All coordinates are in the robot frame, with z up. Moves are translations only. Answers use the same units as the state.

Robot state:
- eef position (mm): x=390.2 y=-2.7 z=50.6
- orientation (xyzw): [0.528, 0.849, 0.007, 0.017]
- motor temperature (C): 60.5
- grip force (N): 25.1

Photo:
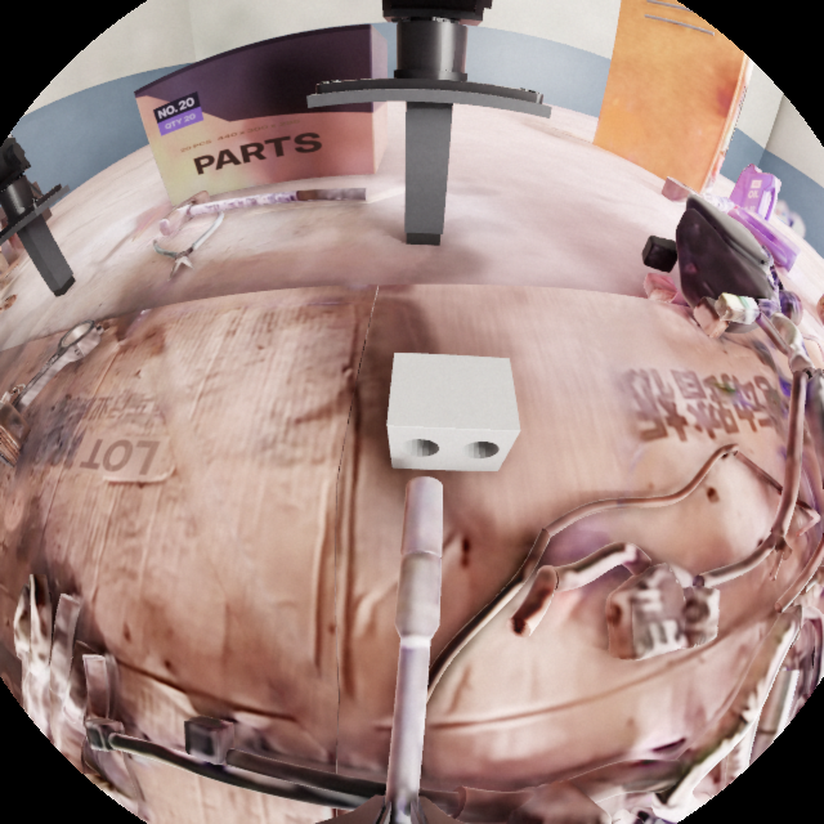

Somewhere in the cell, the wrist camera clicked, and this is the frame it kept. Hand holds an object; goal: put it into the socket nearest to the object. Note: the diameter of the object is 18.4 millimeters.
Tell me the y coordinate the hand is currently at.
-2.7
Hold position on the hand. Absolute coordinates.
x=390.2 y=-2.7 z=50.6
